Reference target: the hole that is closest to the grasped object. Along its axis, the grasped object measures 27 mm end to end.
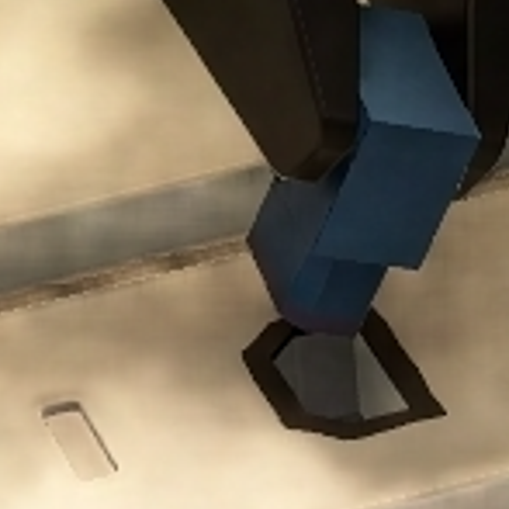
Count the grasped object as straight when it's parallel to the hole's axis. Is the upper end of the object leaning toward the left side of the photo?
No
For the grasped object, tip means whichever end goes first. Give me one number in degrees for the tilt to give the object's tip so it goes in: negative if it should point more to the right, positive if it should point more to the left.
-25°
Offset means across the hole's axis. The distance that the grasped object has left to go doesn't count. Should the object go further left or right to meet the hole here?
right
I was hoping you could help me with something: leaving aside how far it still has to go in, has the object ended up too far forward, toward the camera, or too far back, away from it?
back
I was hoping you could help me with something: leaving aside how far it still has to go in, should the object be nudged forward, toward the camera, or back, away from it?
forward
